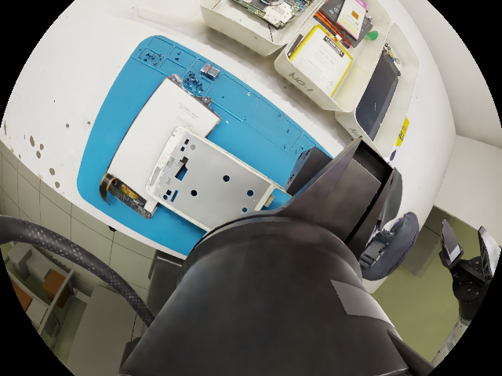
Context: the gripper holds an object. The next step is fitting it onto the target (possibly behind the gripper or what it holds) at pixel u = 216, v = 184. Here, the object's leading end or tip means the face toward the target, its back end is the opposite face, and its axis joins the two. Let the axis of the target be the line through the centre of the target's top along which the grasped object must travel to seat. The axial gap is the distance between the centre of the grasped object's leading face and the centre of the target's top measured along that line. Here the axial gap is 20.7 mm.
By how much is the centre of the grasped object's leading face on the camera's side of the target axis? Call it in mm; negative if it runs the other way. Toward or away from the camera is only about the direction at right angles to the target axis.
-7.7
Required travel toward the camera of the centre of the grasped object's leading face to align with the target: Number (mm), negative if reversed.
7.7
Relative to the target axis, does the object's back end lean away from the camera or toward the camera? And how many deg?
Toward, 8°
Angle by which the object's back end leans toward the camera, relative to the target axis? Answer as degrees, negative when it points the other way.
8
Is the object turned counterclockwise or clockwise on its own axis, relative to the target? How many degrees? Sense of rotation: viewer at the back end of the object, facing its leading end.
Counterclockwise, 1°
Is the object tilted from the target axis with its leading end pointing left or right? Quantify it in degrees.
Right, 6°
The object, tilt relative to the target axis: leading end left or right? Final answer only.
Right
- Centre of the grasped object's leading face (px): (225, 198)
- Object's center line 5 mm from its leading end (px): (225, 199)
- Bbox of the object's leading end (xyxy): [144, 122, 308, 259]
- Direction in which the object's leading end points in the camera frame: [-0.10, -0.22, 0.97]
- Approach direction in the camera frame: [-0.22, -0.34, 0.91]
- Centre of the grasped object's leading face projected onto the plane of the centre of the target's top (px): (224, 190)
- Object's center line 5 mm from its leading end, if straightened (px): (226, 200)
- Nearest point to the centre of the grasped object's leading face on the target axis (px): (217, 192)
